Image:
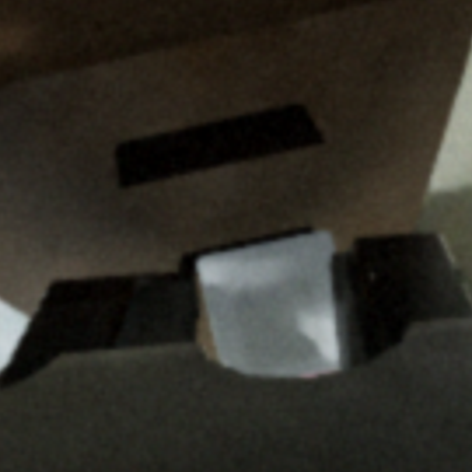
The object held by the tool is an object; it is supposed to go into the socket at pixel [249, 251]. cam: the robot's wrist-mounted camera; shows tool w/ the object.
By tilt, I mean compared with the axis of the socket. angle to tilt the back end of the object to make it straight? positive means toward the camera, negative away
+25.6°

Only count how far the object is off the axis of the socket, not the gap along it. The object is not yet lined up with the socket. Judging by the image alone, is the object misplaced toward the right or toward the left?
Toward the right

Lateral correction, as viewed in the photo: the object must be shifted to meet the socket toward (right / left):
Left

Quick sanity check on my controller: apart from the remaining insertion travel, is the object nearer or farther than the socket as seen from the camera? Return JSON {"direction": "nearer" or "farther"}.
{"direction": "nearer"}

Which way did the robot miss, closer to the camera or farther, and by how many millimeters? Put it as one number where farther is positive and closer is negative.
-13.3 mm

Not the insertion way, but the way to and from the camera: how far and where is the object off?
13.3 mm too close to the camera
